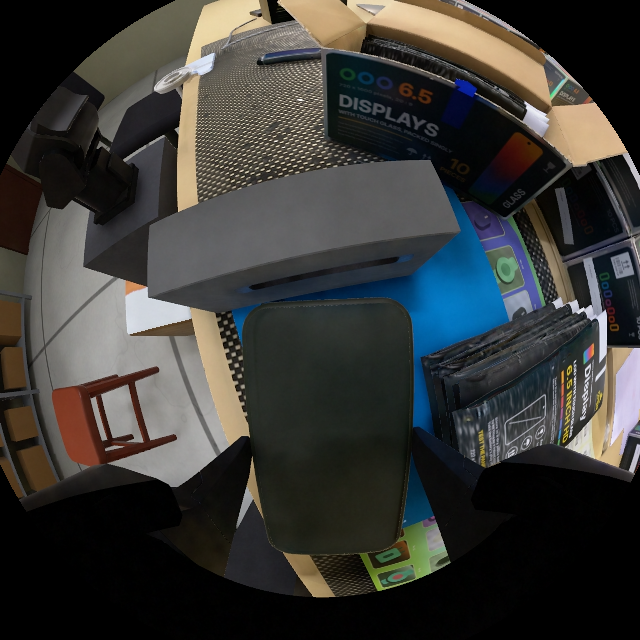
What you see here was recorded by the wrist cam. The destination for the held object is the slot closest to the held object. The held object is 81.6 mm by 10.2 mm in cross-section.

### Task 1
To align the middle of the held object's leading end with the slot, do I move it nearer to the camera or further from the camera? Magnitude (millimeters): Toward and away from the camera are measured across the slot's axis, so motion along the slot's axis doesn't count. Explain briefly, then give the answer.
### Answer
Leading end at (325, 300), slot at (324, 272)
Gap along the axis ≈ 16.4 mm
Pushed straight in, it lands at (319, 267)
Its miss has a component of 5.9 px nearer to the camera
Scale that way ≈ 0.56 px/mm
Offset = 5.9 / 0.56 = 10.5 mm
Answer: 10.5 mm further
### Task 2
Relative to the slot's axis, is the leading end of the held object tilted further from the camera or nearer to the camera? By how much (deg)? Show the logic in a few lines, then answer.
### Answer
Leading end at (325, 300)
50 mm back along its center line: (329, 404)
If it were straight, that would be at (345, 403)
The difference has a component of 0.4 px further from the camera
At about 0.56 px/mm, that's 0.4 / 0.56 = 0.7 mm
Its rear end leans asin(0.7 / 50) = 1° that way, so its leading end points nearer to the camera
Answer: 1 deg nearer
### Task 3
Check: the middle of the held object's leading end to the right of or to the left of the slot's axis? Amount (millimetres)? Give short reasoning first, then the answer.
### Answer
Leading end at (325, 300), slot at (324, 272)
Gap along the axis ≈ 16.4 mm
Pushed straight in, it lands at (319, 267)
Its miss has a component of 3.8 px to the left
Scale that way ≈ 1.98 px/mm
Offset = 3.8 / 1.98 = 1.9 mm
Answer: 1.9 mm left
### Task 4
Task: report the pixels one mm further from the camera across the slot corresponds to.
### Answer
0.5
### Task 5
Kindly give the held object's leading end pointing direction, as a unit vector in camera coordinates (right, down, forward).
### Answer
[-0.04, -1.00, 0.06]
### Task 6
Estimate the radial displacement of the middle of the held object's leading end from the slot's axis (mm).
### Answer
10.8
